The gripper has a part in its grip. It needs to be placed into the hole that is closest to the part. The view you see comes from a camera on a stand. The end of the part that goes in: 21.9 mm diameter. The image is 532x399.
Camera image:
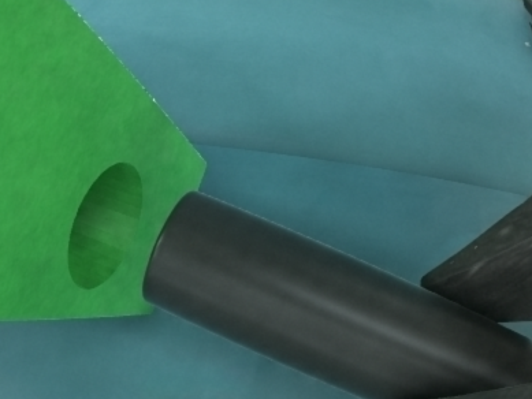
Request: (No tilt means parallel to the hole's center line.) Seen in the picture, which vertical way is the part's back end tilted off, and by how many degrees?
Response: Down, 3°

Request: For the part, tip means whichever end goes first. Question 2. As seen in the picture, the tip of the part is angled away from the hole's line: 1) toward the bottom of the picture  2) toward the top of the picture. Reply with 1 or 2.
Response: 2

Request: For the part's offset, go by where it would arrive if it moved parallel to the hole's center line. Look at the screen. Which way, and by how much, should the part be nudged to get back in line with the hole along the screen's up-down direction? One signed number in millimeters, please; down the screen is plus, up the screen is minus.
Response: +0.8 mm

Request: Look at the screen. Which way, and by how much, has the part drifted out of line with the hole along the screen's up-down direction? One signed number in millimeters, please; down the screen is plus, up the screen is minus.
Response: -0.8 mm

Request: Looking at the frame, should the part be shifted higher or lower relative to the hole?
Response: Lower

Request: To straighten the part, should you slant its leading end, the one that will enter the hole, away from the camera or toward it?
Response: away

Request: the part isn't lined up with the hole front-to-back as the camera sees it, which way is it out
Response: forward, toward the camera

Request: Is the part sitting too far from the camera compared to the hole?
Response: No
